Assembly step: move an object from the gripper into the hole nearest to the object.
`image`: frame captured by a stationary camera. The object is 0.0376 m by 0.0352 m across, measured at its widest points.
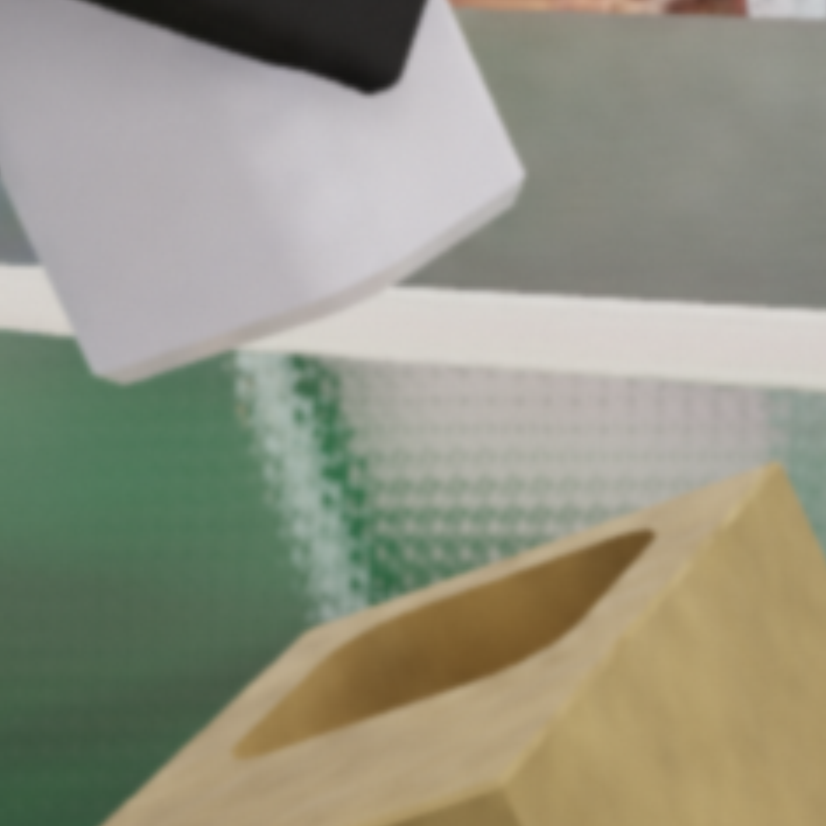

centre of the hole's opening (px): (444, 642)
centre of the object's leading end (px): (318, 292)
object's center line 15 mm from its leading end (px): (252, 148)
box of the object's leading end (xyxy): [78, 181, 553, 403]
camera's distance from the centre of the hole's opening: 39.2 cm
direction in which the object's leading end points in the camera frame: [0.40, 0.90, 0.19]
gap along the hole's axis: 35.4 mm
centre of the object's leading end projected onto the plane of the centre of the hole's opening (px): (477, 619)
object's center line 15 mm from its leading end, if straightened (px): (249, 150)

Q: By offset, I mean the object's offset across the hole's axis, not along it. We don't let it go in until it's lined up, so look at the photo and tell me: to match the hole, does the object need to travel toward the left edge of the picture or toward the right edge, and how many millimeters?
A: Toward the left edge, 3.8 mm

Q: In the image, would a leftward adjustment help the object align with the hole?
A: Yes

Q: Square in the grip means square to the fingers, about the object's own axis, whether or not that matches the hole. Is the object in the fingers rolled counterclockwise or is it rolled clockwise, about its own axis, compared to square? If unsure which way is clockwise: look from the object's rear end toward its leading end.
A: counterclockwise

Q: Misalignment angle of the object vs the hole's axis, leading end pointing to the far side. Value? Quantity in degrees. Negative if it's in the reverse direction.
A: 0

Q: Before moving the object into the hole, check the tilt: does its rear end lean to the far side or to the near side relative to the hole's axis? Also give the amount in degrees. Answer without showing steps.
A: 0°

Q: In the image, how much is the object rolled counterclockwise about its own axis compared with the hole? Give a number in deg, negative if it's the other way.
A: -9

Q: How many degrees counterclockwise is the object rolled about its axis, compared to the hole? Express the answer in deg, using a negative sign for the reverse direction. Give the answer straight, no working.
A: -9
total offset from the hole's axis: 5.0 mm
